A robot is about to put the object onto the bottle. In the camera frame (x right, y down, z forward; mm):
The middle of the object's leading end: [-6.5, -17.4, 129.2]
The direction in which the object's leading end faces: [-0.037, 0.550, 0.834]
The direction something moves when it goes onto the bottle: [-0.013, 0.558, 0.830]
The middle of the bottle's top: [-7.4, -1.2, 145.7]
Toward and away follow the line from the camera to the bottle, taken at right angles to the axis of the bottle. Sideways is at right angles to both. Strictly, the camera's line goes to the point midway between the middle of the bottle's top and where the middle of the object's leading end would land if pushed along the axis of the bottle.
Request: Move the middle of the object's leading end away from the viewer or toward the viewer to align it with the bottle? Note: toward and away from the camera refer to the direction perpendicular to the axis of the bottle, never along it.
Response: Toward
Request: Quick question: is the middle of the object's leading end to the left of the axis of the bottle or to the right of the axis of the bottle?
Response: Right
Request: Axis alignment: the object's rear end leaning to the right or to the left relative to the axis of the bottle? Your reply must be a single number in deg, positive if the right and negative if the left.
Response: 1.3
